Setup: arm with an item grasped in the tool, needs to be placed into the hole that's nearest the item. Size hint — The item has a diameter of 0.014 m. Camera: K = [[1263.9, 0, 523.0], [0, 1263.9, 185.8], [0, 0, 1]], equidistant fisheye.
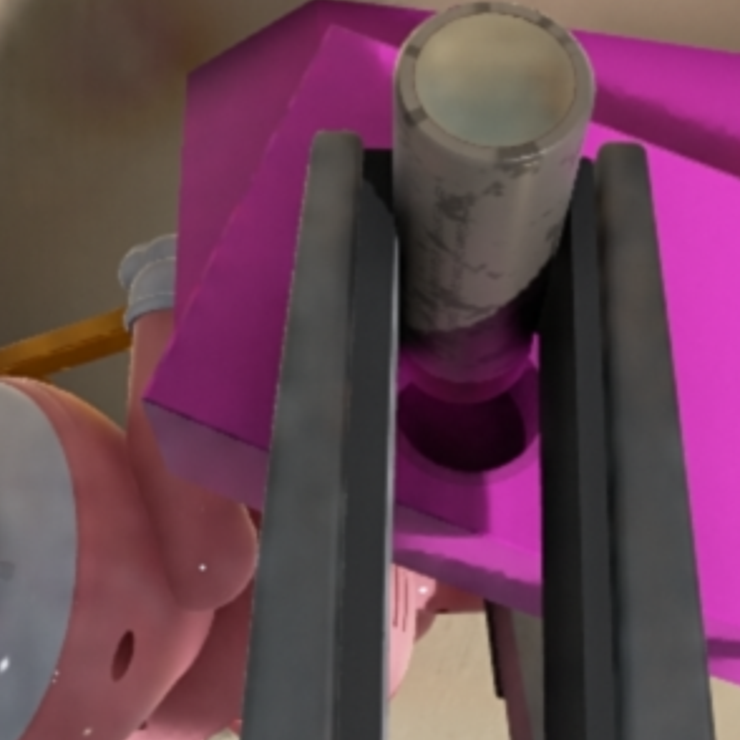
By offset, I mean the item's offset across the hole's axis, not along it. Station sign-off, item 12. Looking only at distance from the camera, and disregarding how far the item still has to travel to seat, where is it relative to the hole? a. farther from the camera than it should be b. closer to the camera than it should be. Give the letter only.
a
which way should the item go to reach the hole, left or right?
right
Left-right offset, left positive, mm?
3 mm
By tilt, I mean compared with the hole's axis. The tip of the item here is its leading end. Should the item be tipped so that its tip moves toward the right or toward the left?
Its tip should move toward the left.
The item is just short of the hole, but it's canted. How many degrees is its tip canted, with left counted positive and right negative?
-4°
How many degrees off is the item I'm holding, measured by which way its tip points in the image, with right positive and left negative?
4°
